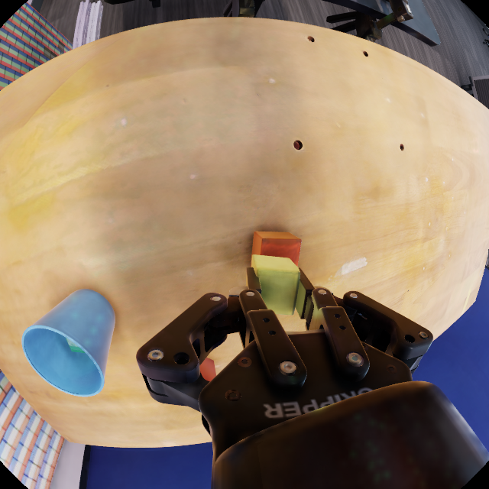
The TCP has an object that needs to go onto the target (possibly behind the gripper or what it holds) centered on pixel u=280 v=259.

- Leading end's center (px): (269, 275)
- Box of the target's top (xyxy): [257, 238, 302, 280]
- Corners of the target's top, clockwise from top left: (261, 238), (302, 239), (296, 278), (257, 280)
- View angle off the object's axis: 25°
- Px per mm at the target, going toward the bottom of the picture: 1.1
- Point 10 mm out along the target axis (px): (284, 263)
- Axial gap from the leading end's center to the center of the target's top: 16.3 mm
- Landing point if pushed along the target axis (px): (263, 267)
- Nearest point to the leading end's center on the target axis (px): (287, 266)

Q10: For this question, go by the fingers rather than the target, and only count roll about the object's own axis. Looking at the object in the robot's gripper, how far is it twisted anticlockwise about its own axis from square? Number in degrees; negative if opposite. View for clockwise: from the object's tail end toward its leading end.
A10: 0

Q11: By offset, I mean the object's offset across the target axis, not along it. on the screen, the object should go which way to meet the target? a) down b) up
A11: b

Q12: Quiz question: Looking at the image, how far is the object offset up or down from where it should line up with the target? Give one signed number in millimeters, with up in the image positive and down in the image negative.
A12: -6.1 mm

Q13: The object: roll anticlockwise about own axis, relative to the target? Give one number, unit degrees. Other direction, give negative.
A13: +2

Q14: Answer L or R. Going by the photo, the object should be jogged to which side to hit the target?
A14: R

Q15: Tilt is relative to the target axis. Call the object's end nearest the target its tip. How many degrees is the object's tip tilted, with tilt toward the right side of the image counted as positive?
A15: 15°

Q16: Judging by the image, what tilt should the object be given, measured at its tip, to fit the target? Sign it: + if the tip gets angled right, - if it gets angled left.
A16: -15°
